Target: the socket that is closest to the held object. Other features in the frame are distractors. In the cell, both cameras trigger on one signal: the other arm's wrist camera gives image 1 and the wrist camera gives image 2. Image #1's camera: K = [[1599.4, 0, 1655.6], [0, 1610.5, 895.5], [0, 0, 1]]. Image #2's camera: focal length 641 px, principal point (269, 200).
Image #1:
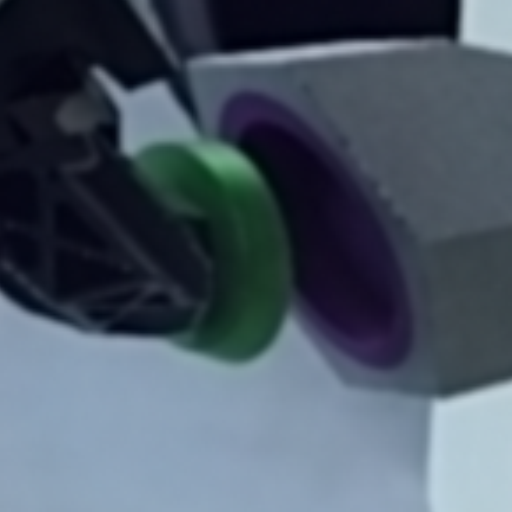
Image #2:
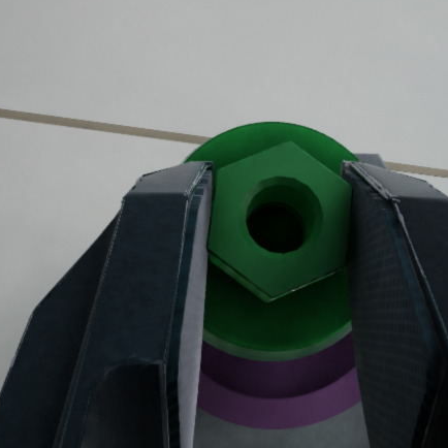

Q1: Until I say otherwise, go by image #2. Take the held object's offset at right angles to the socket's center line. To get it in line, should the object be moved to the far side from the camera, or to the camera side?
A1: To the camera side, 2 mm.
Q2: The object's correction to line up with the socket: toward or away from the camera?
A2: Toward
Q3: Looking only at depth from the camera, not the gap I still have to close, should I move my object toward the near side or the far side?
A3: Toward the near side.
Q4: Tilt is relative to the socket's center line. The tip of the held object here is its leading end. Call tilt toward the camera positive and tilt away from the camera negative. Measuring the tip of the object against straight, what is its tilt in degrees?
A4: -21.5°
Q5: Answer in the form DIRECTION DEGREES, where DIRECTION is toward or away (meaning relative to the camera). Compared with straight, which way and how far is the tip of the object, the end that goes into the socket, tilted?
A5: away 21.5
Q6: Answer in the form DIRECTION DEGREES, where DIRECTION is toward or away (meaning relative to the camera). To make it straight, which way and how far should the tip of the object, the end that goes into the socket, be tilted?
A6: toward 21.5
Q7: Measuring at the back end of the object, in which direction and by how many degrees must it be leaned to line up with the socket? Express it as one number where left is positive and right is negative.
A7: +5.3°
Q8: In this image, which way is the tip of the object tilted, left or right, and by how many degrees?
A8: Left, 5.3 degrees
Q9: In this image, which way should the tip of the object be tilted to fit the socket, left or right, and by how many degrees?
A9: Right, 5.3 degrees
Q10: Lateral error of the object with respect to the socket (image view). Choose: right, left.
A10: Right
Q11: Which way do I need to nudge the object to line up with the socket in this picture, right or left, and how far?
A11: Left, 2 mm
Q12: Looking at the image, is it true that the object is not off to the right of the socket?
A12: No
